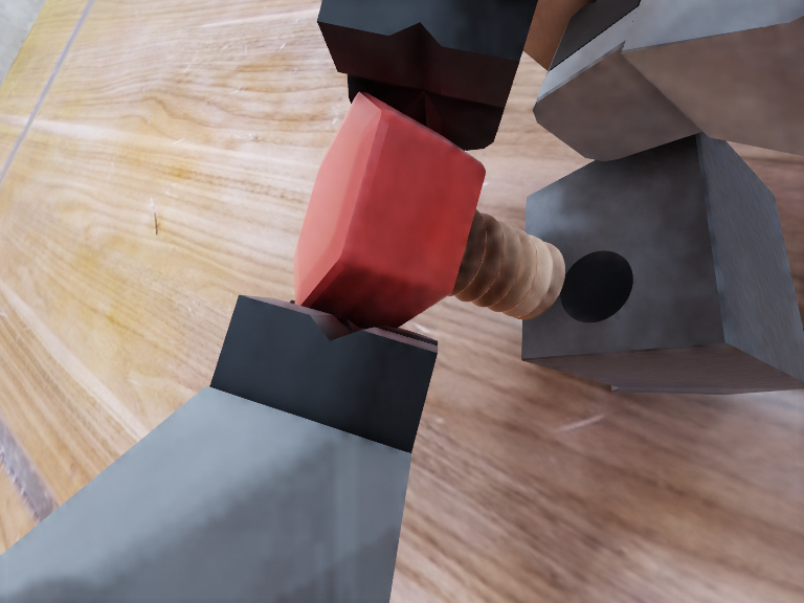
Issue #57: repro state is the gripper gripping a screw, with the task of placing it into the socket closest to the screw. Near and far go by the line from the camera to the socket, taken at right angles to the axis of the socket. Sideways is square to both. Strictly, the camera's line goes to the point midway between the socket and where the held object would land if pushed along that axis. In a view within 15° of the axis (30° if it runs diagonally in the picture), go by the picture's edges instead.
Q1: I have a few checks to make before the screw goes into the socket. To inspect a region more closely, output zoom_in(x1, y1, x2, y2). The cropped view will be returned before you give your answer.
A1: zoom_in(250, 120, 670, 540)
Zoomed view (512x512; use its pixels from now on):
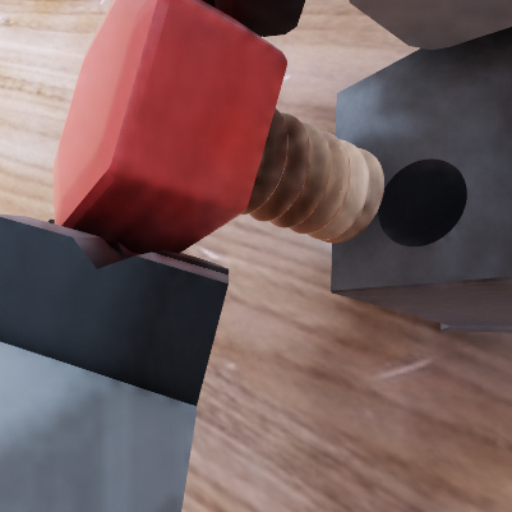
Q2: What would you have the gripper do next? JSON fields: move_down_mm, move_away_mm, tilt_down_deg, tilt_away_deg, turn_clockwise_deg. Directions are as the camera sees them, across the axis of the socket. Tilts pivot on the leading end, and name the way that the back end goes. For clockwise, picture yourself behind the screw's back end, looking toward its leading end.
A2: {"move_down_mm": -3.4, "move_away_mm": 1.9, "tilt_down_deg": -2, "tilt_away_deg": 0, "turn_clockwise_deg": 0}
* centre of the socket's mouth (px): (418, 202)
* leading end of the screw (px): (346, 197)
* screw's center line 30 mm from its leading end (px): (128, 111)
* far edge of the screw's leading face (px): (316, 182)
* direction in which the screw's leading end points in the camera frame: [0.85, 0.25, 0.46]
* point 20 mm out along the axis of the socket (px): (321, 155)
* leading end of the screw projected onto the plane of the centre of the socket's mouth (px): (416, 228)
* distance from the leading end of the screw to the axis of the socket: 3.8 mm
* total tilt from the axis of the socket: 2 degrees
